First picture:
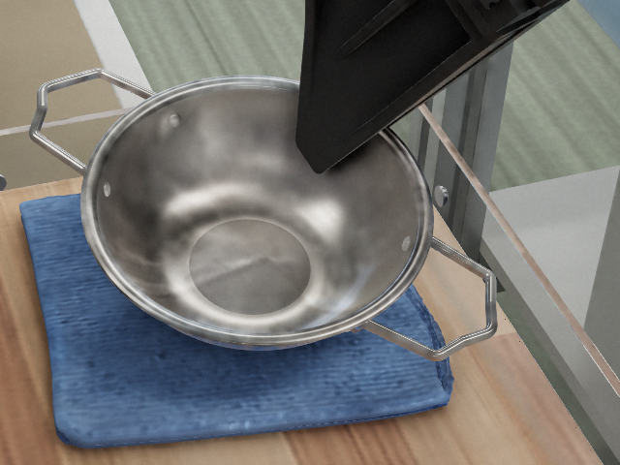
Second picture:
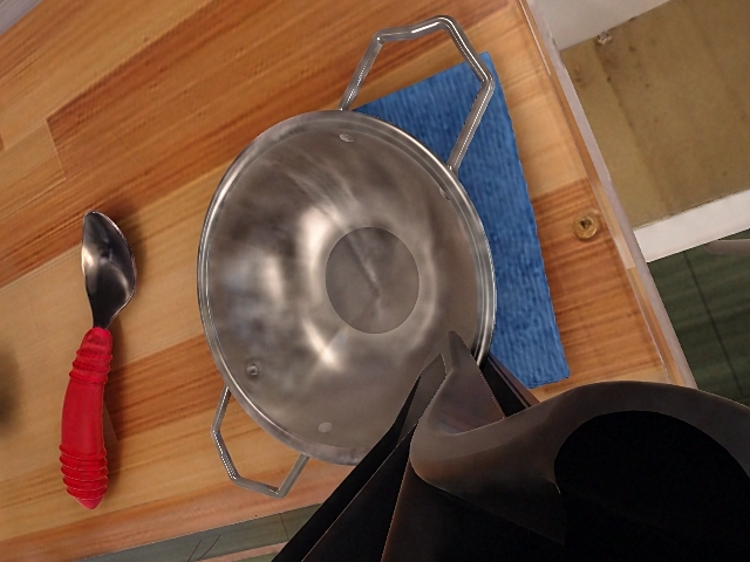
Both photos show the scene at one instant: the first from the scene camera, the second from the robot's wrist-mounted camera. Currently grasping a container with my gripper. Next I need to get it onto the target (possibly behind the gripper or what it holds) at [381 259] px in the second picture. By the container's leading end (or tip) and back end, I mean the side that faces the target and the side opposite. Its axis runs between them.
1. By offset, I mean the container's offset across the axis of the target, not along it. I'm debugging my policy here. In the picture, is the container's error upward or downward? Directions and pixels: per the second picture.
Downward
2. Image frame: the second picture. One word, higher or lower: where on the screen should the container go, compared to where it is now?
higher
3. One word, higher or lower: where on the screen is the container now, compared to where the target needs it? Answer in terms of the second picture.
lower
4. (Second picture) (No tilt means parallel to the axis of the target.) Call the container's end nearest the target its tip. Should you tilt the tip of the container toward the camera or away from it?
away
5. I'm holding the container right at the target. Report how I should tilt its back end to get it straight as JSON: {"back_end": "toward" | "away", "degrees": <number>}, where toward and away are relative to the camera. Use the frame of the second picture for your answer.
{"back_end": "toward", "degrees": 9}
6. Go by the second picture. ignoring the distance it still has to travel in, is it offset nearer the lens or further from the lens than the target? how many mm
further from the lens, 1 mm
